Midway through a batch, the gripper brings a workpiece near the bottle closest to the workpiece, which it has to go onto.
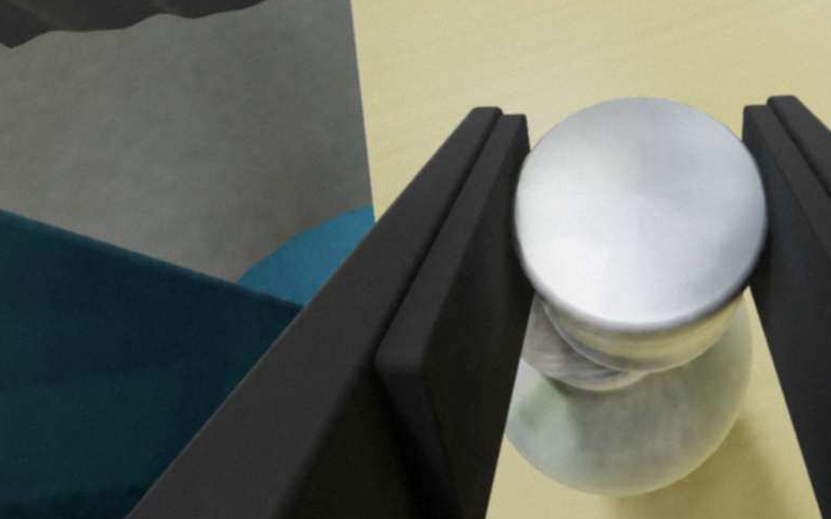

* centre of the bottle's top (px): (588, 281)
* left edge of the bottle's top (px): (495, 282)
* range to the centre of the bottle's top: 8.3 cm
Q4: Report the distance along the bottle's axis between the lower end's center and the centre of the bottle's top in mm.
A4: Unclear when looking along the axis: probably 0 to 5 mm. A look from the side would help.
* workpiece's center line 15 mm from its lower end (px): (639, 222)
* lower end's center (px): (641, 265)
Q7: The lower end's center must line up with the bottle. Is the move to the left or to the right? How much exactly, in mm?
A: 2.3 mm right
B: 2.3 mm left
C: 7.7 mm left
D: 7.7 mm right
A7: C
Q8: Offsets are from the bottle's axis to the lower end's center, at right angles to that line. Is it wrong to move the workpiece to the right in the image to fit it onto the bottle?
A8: Yes
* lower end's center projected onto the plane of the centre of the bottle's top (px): (641, 269)
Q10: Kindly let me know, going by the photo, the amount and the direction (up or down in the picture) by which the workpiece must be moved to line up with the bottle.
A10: Down, 1.7 mm
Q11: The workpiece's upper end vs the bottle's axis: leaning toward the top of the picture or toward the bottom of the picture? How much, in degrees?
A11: 6° up
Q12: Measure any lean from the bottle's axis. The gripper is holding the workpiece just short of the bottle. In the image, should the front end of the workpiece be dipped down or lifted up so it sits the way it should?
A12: up
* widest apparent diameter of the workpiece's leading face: 203 px
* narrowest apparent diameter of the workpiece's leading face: 196 px
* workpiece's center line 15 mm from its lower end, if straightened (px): (637, 234)
